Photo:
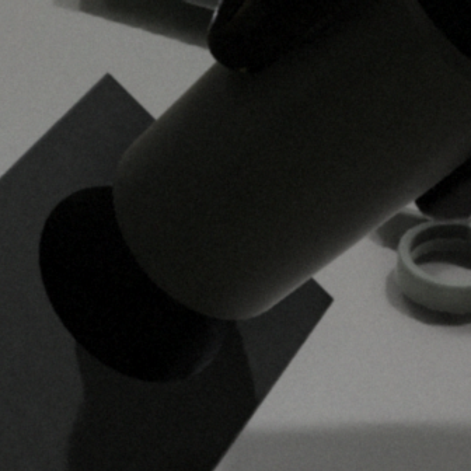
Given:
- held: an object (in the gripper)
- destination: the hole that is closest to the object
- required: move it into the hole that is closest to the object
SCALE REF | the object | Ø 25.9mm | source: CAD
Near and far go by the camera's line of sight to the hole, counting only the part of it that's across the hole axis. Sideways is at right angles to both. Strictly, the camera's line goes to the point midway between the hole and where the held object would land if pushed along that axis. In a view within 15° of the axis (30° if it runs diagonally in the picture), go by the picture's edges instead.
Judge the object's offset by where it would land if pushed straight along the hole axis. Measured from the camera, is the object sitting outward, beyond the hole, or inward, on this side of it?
Outward
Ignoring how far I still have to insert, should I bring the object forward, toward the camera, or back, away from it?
I should bring it forward.
